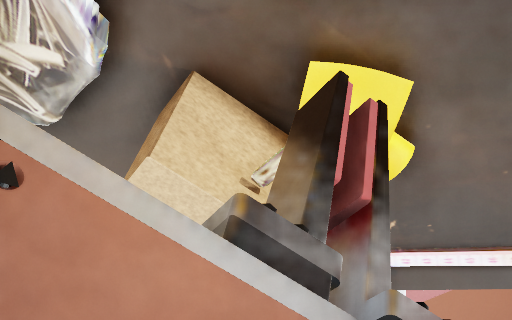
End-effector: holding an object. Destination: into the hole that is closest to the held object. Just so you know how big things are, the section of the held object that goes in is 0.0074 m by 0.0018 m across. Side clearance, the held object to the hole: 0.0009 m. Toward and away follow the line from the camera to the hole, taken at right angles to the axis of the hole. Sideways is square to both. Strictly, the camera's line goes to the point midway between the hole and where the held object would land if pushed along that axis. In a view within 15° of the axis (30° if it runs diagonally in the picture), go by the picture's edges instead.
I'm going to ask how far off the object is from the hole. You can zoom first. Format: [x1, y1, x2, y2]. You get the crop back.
[210, 140, 310, 240]
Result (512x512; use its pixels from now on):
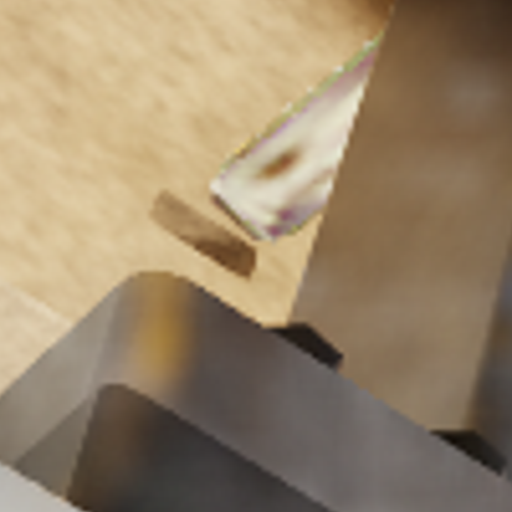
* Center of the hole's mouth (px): (204, 235)
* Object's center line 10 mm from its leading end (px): (310, 155)
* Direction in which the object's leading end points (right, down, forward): [-0.53, 0.46, 0.71]
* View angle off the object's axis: 43°

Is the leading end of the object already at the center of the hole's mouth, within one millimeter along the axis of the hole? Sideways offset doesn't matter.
No
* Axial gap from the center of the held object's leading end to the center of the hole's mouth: 3.2 mm
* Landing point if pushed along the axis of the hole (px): (211, 239)

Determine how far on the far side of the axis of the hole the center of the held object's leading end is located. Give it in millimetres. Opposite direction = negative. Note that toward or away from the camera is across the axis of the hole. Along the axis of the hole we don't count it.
0.2

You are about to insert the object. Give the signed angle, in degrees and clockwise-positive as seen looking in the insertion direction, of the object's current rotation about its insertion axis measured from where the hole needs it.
+13°

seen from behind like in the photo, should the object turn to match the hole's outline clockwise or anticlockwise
anticlockwise

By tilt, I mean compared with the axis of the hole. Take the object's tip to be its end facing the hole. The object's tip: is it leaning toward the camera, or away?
away

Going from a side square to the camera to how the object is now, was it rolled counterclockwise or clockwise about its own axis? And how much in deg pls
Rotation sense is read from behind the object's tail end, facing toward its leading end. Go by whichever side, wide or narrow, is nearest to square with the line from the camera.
11° counterclockwise

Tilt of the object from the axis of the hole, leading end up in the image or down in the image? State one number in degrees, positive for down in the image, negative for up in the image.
-2
